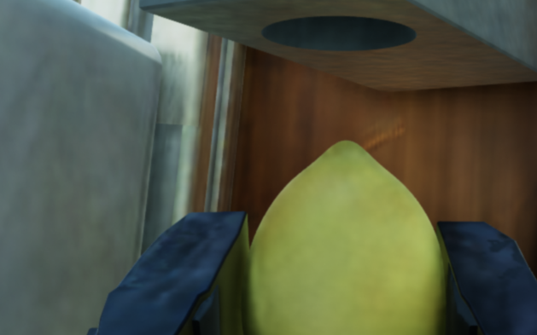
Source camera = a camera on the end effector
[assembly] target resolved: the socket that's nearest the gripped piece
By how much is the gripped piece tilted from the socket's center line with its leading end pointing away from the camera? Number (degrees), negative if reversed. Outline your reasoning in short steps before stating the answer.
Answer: If it were straight, the gripped piece would be seen about 84° from end-on
It's seen about 71° from end-on
Its back end leans 84 - 71 = 13° toward the camera, so its leading end points away from the camera
Answer: 13

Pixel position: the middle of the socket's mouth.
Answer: (339, 34)

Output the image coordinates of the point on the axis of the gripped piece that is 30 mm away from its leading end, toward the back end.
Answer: (344, 284)

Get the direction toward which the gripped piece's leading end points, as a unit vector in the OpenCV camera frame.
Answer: [0.02, -0.92, 0.39]

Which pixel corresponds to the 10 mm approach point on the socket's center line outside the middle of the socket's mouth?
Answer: (339, 80)

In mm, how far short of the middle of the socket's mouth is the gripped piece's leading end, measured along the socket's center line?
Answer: 23.1 mm

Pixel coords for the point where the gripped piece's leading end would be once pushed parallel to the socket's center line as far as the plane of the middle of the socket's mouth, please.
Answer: (347, 34)

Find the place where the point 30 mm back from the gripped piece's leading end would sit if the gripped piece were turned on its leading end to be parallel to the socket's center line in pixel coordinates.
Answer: (344, 287)
